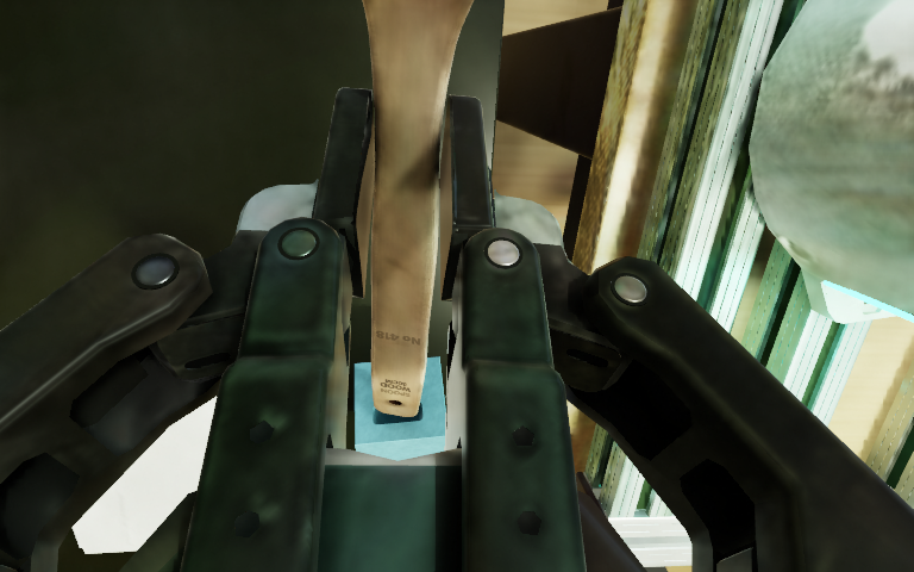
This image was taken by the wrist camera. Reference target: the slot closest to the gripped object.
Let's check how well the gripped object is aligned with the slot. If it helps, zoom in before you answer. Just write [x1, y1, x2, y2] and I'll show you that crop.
[320, 310, 460, 450]
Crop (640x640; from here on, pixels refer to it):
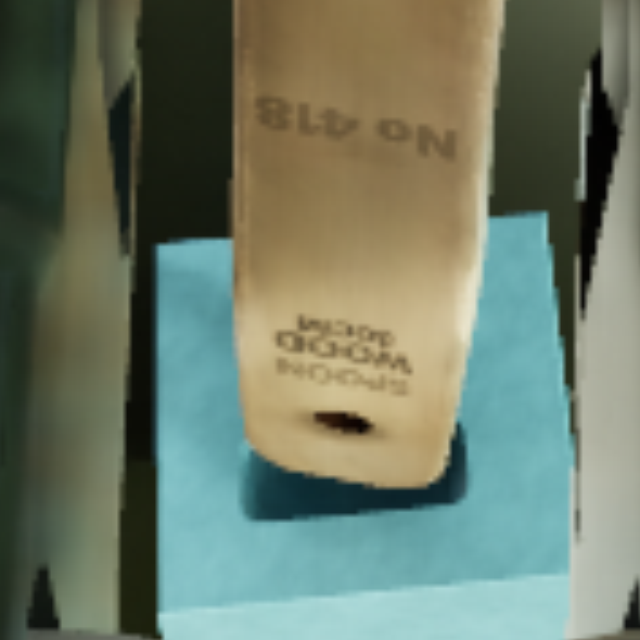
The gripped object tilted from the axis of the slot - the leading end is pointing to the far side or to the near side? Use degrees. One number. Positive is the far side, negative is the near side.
+8
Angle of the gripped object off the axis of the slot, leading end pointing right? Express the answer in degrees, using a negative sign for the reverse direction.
-2
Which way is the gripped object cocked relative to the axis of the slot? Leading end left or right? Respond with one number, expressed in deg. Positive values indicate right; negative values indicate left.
-2
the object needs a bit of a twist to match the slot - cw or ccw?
ccw
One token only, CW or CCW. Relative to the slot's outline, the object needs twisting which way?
CCW
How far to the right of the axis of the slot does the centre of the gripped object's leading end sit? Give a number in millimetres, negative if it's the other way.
0
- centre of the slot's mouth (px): (353, 470)
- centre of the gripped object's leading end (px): (348, 451)
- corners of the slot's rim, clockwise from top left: (238, 436), (463, 416), (470, 504), (240, 525)
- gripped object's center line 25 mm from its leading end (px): (351, 374)
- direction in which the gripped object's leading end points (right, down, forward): [-0.11, 0.50, 0.86]
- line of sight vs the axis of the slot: 25°
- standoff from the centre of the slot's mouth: 4 mm
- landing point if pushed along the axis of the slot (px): (349, 468)
